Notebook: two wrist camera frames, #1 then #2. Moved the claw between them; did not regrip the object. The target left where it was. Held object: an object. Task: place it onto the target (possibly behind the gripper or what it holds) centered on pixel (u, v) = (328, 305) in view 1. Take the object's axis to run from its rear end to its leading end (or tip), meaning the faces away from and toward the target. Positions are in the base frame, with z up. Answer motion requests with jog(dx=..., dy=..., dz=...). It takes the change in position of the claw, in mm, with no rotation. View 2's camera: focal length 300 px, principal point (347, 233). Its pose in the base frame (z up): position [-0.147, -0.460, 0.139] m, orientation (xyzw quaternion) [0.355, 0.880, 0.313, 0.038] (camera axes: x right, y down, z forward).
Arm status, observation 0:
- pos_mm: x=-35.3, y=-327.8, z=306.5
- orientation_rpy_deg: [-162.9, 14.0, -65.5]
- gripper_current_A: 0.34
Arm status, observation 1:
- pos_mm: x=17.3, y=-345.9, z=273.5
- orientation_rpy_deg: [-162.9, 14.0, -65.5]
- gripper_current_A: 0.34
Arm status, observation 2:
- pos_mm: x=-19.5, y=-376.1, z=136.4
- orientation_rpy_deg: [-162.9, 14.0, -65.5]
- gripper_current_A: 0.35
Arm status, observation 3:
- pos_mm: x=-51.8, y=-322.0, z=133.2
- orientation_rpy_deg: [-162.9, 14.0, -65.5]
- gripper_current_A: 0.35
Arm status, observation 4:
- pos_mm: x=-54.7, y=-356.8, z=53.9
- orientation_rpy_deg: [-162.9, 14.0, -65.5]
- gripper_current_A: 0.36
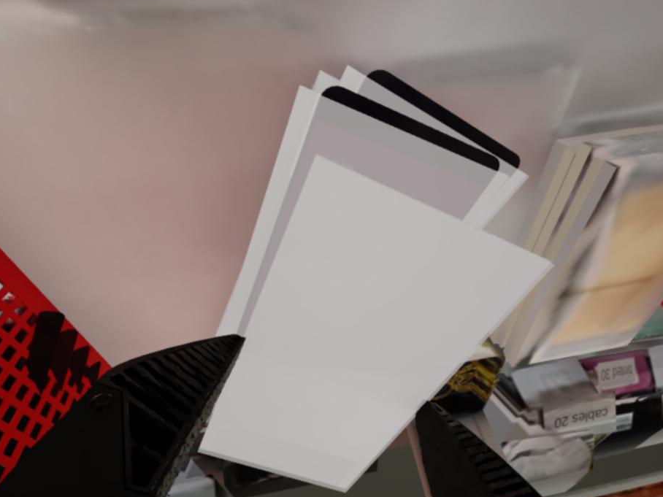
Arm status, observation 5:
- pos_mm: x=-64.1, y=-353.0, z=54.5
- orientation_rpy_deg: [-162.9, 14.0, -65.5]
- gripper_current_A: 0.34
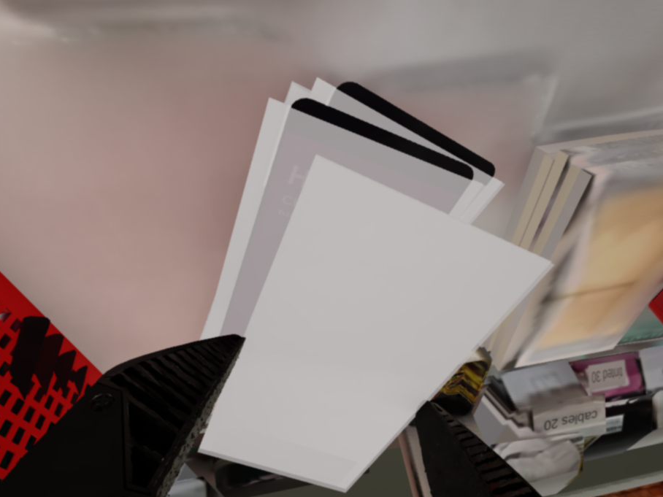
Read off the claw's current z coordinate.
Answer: 54.5

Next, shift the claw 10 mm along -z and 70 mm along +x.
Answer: jog(dx=70.0, dy=0.0, dz=-10.0)

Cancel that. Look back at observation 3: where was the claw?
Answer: x=-51.8, y=-322.0, z=133.2
